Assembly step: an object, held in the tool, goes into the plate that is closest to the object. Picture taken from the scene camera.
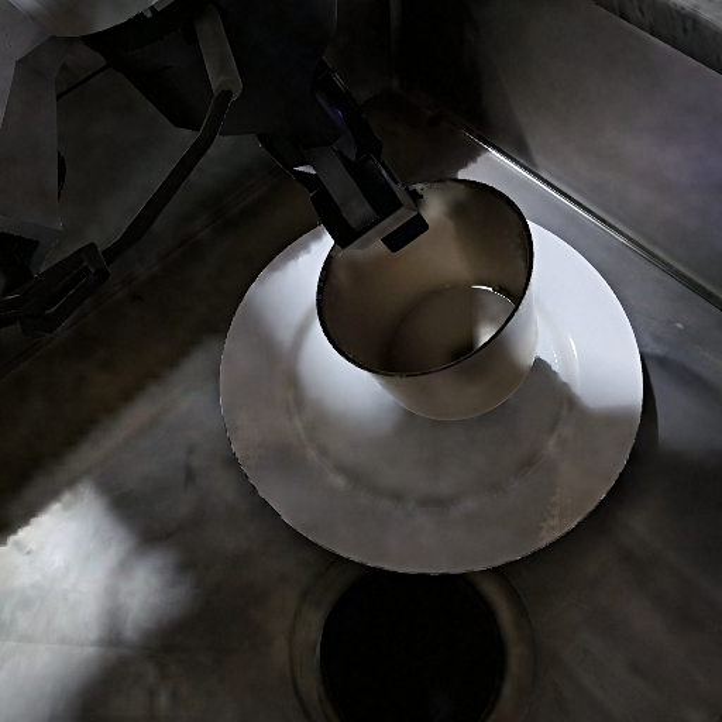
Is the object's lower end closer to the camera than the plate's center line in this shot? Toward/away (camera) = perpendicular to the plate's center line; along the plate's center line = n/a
no
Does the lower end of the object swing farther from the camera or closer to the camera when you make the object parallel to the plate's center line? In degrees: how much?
4 degrees closer
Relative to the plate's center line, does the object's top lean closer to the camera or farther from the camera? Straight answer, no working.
closer
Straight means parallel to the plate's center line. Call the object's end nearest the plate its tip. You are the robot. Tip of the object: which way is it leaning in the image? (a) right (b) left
a
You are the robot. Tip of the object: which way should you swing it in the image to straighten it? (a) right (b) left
b
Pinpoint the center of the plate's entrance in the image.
(432, 364)
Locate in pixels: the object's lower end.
(459, 350)
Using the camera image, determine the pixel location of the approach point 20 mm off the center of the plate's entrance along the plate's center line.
(433, 346)
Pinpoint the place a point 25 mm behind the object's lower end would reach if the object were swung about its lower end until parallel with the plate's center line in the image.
(461, 325)
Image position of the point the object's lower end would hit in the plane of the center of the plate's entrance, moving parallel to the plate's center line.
(457, 361)
